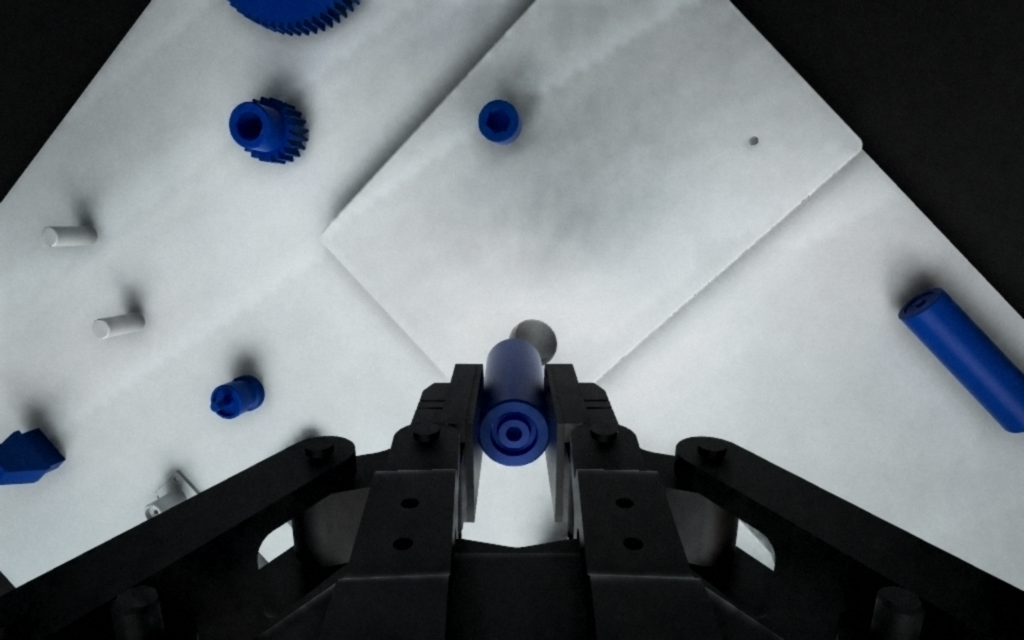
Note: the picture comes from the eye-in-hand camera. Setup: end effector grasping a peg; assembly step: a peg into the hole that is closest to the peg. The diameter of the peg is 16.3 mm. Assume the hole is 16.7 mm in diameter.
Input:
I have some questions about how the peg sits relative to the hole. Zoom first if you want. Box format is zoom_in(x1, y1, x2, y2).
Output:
zoom_in(390, 260, 580, 450)
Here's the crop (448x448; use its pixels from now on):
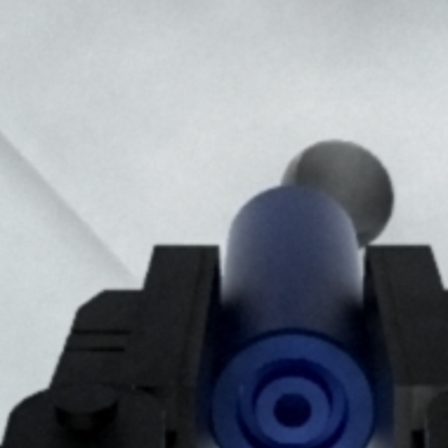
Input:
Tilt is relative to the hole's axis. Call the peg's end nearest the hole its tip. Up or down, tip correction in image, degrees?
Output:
Down 6°
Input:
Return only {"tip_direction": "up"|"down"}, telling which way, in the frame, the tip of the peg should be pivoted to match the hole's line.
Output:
{"tip_direction": "down"}
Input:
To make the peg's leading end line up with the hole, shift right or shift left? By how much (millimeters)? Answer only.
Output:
right, 0.5 mm
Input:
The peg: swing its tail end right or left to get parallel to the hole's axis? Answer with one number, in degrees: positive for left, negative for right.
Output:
10
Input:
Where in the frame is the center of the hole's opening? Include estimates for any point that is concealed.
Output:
(335, 196)
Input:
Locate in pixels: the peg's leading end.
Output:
(292, 246)
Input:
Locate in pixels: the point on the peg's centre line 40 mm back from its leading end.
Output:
(292, 373)
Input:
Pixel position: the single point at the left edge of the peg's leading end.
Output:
(227, 247)
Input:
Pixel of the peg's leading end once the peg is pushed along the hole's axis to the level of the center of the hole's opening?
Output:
(332, 197)
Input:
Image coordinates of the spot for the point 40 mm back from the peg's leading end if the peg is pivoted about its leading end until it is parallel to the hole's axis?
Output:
(221, 332)
